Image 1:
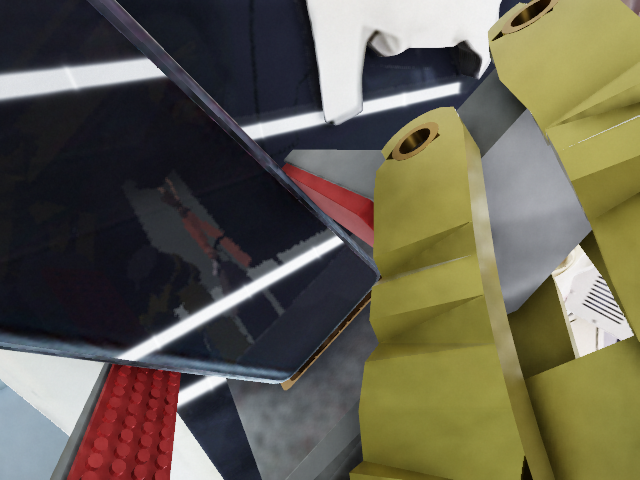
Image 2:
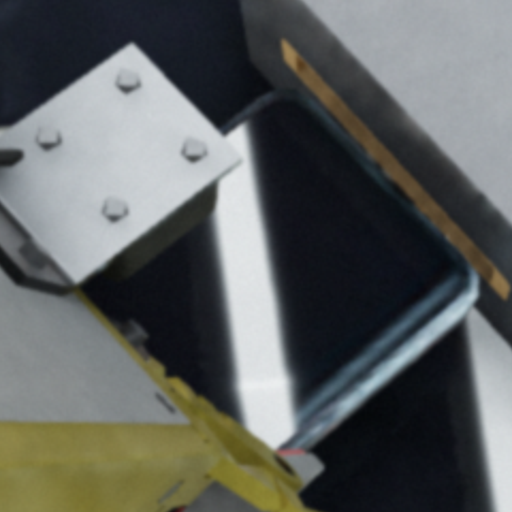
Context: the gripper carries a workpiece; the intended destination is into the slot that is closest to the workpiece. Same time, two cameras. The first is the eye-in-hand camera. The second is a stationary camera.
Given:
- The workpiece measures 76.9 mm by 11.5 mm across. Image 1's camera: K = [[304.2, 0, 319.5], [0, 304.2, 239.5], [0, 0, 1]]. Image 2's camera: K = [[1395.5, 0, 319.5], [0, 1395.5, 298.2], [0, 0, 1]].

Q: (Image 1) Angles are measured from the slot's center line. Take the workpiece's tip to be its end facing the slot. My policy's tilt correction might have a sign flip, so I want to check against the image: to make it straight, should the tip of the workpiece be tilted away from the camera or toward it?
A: The tip should be tilted toward the camera.
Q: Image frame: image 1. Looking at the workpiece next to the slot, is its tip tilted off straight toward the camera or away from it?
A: Its tip is tilted off away from the camera.
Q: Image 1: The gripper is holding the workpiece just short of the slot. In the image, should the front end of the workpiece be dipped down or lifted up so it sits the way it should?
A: down
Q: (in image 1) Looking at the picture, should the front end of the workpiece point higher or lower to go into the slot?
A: lower
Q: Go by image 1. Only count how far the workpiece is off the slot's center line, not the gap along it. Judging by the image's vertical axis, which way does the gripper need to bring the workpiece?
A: Up
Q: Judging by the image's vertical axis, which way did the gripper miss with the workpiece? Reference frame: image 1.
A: Down
